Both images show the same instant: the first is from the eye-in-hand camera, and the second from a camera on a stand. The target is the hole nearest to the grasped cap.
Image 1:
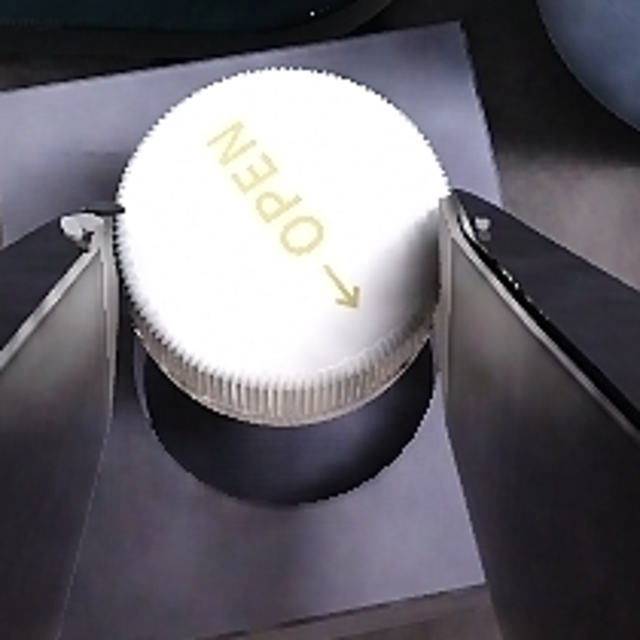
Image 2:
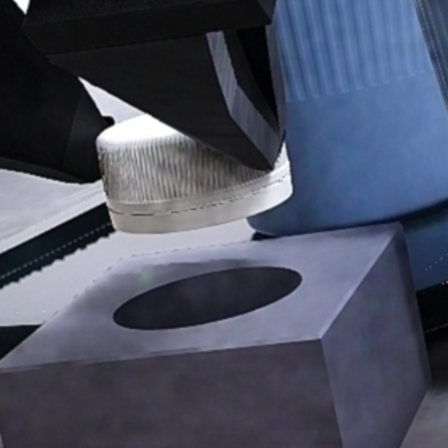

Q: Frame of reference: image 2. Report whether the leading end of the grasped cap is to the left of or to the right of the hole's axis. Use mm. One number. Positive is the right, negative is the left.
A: 2.4
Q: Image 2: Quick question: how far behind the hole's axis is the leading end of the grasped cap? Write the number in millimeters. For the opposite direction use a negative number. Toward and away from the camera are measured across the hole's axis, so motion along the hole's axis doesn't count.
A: 3.5
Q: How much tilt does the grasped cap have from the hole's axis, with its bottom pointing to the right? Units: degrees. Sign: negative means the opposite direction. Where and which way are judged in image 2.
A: -1
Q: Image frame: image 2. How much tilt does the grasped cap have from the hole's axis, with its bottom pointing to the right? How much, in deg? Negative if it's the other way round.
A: -1
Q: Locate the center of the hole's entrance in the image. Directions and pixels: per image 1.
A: (286, 349)
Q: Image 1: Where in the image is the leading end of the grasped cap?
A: (285, 270)
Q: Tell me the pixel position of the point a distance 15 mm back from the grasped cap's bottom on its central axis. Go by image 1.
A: (284, 220)
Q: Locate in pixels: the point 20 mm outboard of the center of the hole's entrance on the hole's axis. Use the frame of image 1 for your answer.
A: (280, 296)
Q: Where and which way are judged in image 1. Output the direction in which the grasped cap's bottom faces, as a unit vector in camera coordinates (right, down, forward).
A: [-0.05, 0.38, 0.92]
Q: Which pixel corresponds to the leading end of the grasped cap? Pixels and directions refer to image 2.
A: (202, 208)
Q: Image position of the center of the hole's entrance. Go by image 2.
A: (207, 296)
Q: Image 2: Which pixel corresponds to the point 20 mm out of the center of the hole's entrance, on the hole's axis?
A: (181, 178)
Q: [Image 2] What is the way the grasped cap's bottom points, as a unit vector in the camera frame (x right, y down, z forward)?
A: [0.19, 0.96, 0.21]
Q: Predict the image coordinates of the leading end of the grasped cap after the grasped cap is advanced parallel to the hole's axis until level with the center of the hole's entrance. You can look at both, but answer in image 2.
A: (220, 288)
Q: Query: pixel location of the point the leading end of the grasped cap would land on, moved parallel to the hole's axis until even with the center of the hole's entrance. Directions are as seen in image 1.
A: (289, 309)
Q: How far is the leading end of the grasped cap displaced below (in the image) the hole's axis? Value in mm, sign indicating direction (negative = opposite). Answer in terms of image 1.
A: -4.3
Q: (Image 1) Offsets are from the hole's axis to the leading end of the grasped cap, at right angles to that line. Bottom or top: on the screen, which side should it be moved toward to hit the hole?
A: bottom
